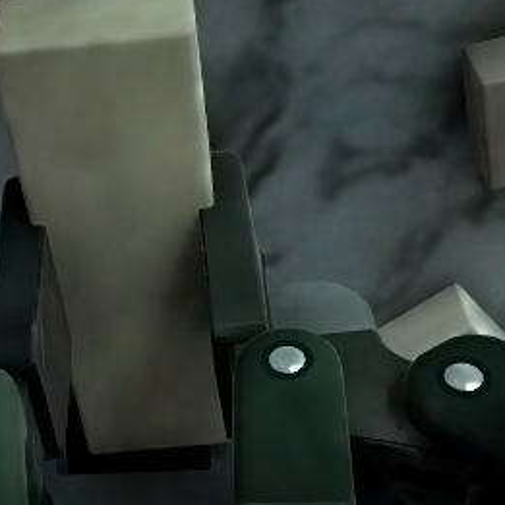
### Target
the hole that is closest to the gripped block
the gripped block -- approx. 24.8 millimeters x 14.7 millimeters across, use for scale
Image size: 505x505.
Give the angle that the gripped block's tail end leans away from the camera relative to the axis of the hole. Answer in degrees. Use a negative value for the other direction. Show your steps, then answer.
If it were straight, the gripped block would be seen about 41° from end-on
It's seen about 41° from end-on
Its tail end leans 41 - 41 = 0°
So: 0

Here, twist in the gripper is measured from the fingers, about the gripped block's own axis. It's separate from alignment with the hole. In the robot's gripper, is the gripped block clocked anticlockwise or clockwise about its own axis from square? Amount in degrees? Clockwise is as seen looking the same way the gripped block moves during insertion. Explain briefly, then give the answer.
Across its leading end, its midline runs from (91, 422) to (237, 409)
Square in the fingers, that would run from (91, 424) to (237, 408)
So it's rolled about 1° clockwise
So: Clockwise, 1°

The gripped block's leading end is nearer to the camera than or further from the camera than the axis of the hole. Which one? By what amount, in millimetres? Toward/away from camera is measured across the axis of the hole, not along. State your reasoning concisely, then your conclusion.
Leading end at (164, 416), hole at (133, 435)
Gap along the axis ≈ 4.1 mm
Pushed straight in, it lands at (164, 432)
Its miss has a component of 2.2 px further from the camera
Scale that way ≈ 4.52 px/mm
Offset = 2.2 / 4.52 = 0.5 mm
So: Further, 0.5 mm

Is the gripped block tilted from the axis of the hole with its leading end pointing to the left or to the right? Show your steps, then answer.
Leading end at (164, 416)
50 mm back along its center line: (121, 178)
If it were straight, that would be at (157, 173)
The difference has a component of 36.5 px to the left
At about 7.24 px/mm, that's 36.5 / 7.24 = 5.0 mm
Its tail end leans asin(5.0 / 50) = 6° that way, so its leading end points to the right
So: Right

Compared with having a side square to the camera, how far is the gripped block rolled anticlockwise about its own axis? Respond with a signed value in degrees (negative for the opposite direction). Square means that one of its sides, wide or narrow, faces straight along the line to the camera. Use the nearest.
-7

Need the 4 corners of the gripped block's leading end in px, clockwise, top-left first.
(92, 390), (234, 377), (240, 443), (89, 457)

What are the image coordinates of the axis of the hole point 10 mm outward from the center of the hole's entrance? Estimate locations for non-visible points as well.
(131, 395)

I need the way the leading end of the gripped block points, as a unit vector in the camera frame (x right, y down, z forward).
[0.11, 0.76, 0.64]

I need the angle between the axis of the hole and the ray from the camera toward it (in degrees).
40°

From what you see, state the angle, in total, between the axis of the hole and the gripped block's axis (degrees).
6°

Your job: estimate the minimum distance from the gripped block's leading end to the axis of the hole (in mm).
5.3 mm
